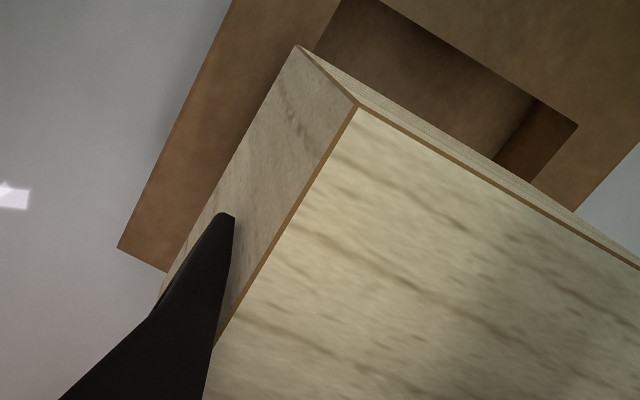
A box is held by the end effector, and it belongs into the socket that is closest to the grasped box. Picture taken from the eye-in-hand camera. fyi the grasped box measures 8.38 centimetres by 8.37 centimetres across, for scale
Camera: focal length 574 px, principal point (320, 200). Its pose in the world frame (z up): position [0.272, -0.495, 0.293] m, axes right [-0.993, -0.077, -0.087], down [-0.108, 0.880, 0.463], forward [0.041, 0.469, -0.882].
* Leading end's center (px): (345, 234)
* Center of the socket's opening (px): (393, 164)
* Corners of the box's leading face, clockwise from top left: (295, 43), (526, 181), (383, 383), (158, 288)
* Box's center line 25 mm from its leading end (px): (361, 271)
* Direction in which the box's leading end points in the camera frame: [-0.14, -0.35, 0.93]
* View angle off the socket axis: 24°
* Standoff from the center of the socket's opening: 30 mm
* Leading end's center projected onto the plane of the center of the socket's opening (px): (349, 190)
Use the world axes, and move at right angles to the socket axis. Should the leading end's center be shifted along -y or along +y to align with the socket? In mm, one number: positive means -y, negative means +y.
12
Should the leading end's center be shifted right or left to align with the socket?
Right
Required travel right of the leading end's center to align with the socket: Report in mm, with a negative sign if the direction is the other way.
15
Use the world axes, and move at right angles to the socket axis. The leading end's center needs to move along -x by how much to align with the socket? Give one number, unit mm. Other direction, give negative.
14
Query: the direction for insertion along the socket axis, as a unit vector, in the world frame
[0.00, 0.00, -1.00]
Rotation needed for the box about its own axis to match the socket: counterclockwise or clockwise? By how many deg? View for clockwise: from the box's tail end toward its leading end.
1° counterclockwise
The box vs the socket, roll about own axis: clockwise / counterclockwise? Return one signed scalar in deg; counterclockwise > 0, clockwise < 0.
-1
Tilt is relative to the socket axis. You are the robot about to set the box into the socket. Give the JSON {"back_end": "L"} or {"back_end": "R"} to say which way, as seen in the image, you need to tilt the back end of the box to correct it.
{"back_end": "L"}
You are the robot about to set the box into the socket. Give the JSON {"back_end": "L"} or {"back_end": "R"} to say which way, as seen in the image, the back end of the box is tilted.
{"back_end": "R"}
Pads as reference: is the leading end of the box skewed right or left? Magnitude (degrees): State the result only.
0°
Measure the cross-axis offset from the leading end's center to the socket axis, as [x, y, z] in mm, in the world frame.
[-14.2, -11.9, 0.0]
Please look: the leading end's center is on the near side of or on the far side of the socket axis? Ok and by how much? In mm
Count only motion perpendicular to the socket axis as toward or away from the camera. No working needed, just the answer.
10 mm to the far side
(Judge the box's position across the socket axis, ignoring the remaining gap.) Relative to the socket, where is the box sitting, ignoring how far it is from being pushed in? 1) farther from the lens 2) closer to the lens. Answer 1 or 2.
1
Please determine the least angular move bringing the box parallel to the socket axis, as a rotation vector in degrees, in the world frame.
[-8, 12, 0]
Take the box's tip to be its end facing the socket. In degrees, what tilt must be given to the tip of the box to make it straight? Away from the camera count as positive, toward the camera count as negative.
-7°
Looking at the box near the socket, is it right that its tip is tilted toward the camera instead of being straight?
No
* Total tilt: 15°
